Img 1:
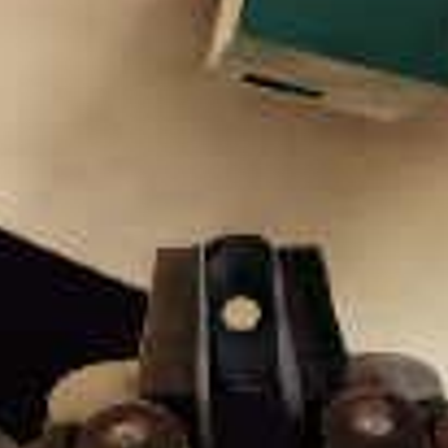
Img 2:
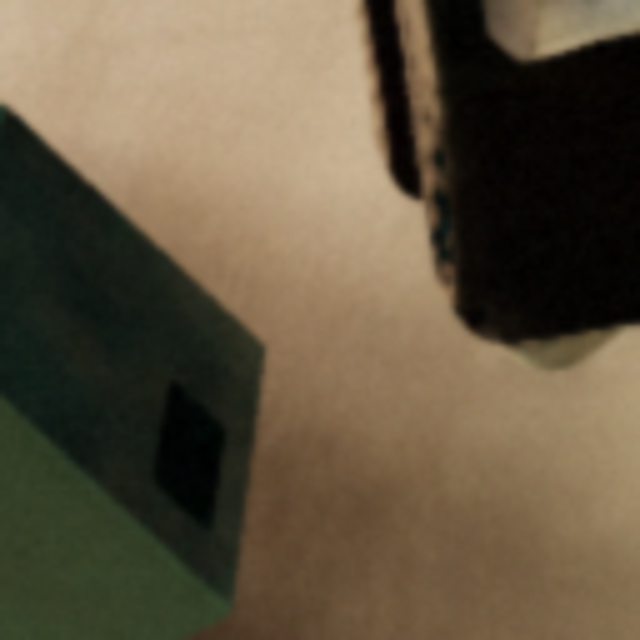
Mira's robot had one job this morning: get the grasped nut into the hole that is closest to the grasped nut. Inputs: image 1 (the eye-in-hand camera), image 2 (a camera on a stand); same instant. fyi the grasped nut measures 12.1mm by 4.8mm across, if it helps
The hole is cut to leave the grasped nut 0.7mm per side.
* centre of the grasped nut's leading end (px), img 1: (237, 235)
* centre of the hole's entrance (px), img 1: (282, 87)
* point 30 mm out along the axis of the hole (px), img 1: (245, 265)
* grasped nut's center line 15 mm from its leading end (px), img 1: (242, 326)
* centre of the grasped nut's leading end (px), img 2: (489, 330)
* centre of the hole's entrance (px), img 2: (190, 453)
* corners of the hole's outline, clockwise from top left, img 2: (170, 375), (226, 427), (210, 534), (152, 480)
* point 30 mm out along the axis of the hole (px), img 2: (519, 258)
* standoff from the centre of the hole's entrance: 25.3 mm
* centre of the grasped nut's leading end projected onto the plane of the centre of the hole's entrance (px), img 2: (211, 490)
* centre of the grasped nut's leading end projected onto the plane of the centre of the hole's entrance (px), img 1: (268, 87)

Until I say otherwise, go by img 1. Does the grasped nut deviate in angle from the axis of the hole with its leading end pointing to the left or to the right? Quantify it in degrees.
15° left

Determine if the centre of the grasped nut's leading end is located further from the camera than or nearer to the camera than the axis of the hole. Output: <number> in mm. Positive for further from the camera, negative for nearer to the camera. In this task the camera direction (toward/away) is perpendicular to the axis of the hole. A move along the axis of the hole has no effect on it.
2.2

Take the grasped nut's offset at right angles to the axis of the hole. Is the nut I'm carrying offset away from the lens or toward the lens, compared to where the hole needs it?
It's offset away from the lens.

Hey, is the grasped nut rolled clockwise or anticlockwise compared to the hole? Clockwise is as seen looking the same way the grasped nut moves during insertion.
anticlockwise

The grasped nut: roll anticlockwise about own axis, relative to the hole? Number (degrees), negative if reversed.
15

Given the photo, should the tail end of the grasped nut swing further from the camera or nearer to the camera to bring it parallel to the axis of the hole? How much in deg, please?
1° nearer
